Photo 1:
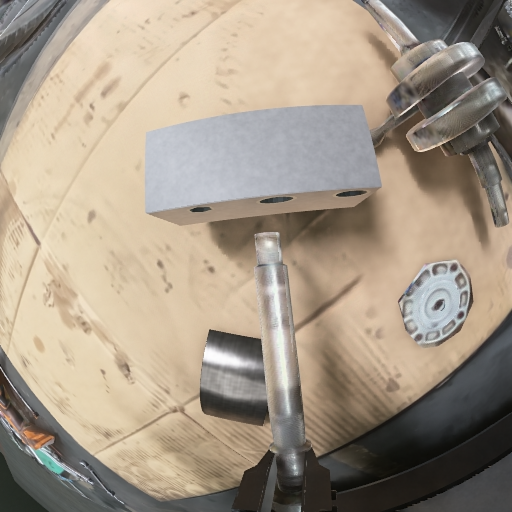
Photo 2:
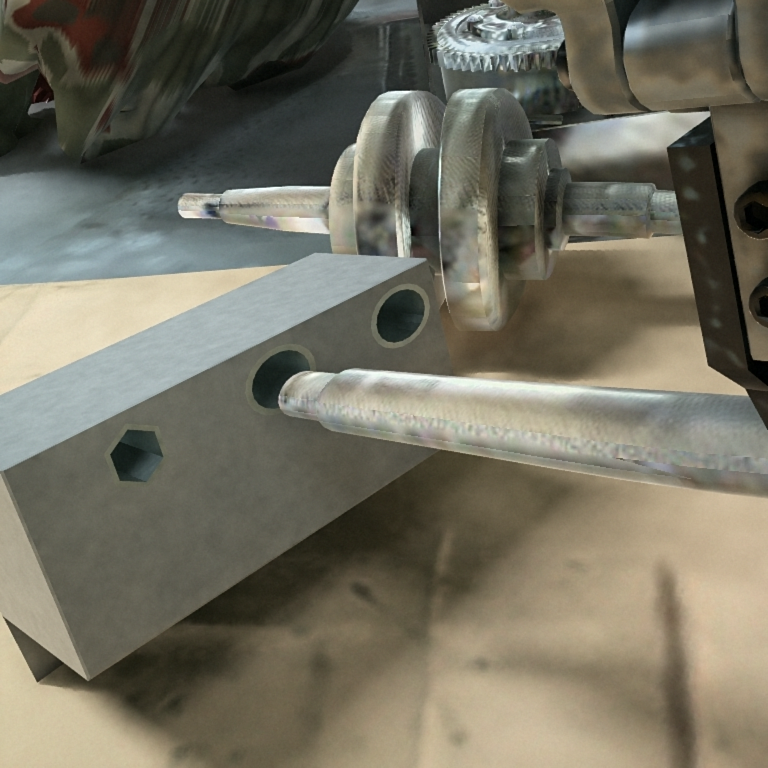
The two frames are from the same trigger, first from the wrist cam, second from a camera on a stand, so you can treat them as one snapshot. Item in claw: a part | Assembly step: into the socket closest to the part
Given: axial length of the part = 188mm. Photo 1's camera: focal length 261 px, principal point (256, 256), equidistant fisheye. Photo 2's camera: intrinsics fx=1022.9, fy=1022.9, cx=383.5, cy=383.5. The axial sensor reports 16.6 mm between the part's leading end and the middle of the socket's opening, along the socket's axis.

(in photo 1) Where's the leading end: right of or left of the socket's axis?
Left
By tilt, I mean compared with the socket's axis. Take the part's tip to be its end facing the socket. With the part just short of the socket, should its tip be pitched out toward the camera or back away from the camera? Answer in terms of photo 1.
Out toward the camera
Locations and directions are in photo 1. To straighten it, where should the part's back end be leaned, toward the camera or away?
It should be leaned away from the camera.
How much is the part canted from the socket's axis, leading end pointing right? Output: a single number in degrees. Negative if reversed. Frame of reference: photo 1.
0
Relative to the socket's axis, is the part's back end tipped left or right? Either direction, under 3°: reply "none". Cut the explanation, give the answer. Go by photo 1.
none
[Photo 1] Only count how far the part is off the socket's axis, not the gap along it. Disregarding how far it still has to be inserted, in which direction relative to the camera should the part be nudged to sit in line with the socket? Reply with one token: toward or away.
away
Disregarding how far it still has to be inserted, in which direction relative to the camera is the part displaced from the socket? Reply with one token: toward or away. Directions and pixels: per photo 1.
toward
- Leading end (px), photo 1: (266, 233)
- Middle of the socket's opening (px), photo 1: (276, 200)
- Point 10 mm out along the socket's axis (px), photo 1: (278, 219)
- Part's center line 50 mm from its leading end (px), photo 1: (277, 334)
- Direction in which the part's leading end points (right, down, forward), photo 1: [-0.10, -0.99, 0.09]
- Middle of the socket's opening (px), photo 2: (281, 379)
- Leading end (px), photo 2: (300, 393)
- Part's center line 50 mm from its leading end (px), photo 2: (464, 413)
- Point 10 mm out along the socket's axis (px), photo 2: (307, 384)
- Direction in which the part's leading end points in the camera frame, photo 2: [-0.65, -0.06, 0.76]
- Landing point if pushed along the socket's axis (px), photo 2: (257, 383)
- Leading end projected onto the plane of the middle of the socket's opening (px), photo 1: (263, 200)
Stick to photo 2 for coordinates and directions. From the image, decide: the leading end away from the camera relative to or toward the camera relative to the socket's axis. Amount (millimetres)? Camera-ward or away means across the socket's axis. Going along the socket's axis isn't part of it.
Toward, 6.4 mm
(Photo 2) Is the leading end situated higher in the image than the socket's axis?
No
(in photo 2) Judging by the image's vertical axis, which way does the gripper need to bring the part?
Up
